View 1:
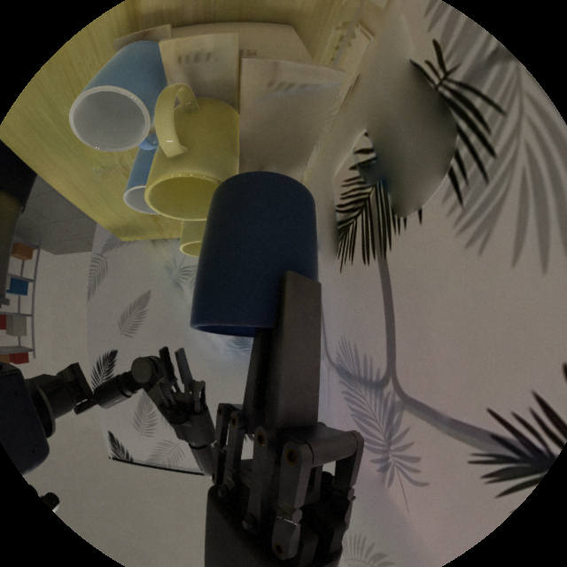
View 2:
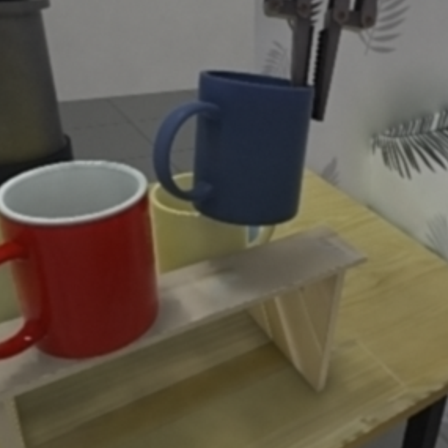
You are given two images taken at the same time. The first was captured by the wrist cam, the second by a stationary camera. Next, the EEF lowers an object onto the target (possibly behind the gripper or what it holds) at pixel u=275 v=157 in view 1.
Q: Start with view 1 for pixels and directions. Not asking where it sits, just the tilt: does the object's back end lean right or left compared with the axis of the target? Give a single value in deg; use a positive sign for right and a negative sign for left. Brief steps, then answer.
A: Leading end at (263, 205)
50 mm back along its center line: (258, 264)
If it were straight, that would be at (264, 268)
The difference has a component of 5.3 px left
At about 1.44 px/mm, that's 5.3 / 1.44 = 3.7 mm
Its back end leans asin(3.7 / 50) = 4° that way, so its leading end points right
Answer: -4

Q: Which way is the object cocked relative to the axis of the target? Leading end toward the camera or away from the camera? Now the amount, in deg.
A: away, 9°

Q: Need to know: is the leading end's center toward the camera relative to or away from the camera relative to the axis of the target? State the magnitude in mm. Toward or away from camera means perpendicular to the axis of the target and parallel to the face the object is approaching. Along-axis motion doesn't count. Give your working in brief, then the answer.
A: View 1: leading end at (263, 205), target at (275, 157)
View 2: leading end at (245, 208), target at (252, 270)
Let g be the gap along the axis, d the offset away from view 1's camera, and s the offset to the right in view 1
s ≈ -10.4 mm
In view 1 it looks 37.5 mm out along the axis: 0.76 g + 0.65 d + 0.02 s = 37.5
In view 2 it looks 46.6 mm out along the axis: 0.82 g - 0.33 d - 0.47 s = 46.6
Solving: g = 50.5 mm, d = -1.0 mm
Answer: toward, 1.0 mm

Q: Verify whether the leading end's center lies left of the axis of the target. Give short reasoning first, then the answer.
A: Leading end at (263, 205), target at (275, 157)
Gap along the axis ≈ 50.8 mm
Pushed straight on, it lands at (263, 156)
Its miss has a component of 11.9 px left
Scale that way ≈ 1.14 px/mm
Offset = 11.9 / 1.14 = 10.4 mm
Answer: yes
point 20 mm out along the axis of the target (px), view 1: (275, 174)
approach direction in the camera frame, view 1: [-0.04, -0.99, 0.15]
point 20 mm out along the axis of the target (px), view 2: (252, 249)
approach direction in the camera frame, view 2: [-0.08, 0.89, 0.45]
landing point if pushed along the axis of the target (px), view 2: (245, 264)
